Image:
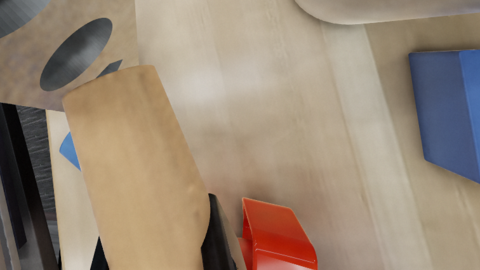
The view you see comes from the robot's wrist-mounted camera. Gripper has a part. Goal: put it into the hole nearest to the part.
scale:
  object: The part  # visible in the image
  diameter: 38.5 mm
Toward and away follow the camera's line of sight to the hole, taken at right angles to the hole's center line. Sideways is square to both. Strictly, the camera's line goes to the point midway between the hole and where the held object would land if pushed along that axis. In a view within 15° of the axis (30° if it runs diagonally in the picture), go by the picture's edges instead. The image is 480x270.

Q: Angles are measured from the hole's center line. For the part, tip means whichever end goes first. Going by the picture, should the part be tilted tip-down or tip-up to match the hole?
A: tip-down
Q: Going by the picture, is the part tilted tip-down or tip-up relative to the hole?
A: tip-up
